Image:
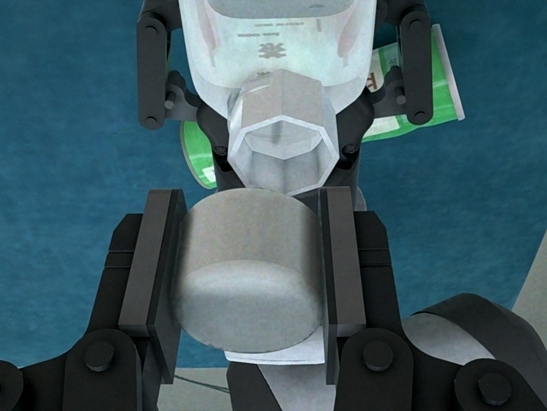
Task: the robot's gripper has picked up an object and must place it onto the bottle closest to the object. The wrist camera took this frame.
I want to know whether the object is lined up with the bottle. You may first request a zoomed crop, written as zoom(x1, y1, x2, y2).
zoom(110, 80, 420, 390)
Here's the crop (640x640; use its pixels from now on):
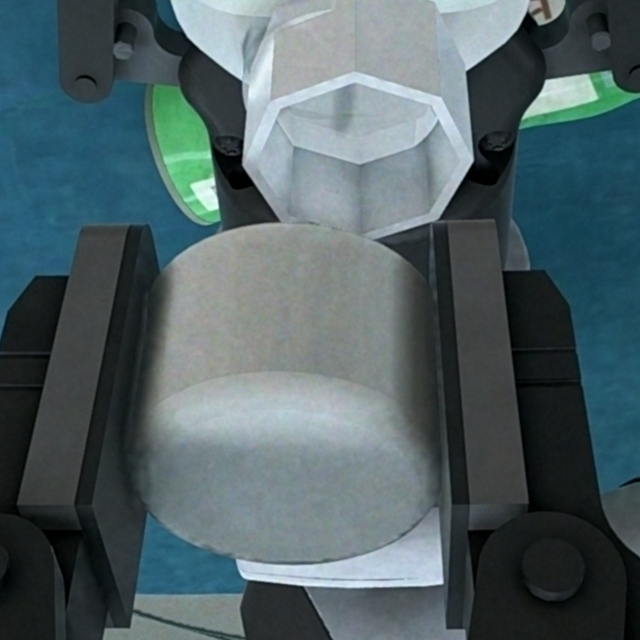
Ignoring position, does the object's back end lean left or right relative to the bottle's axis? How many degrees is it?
0 degrees
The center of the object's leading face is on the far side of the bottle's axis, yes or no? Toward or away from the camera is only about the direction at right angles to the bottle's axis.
yes
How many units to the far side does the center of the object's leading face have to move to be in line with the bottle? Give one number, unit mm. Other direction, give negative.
-7.4
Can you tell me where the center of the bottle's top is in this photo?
x=357, y=163
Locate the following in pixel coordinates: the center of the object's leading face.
x=293, y=325
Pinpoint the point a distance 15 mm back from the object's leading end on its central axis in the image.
x=287, y=438
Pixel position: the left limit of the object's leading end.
x=145, y=321
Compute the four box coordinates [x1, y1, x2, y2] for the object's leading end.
[146, 220, 441, 414]
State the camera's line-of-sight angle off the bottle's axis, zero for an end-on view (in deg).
43
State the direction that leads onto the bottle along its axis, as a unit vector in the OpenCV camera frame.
[0.01, -0.73, 0.68]
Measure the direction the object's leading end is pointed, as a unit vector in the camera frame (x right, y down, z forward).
[0.02, -0.73, 0.69]
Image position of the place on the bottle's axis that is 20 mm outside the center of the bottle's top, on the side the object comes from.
x=357, y=294
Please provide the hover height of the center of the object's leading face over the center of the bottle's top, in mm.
18.2
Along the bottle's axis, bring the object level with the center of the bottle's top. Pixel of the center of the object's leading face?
x=299, y=208
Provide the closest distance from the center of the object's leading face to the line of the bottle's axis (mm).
10.0
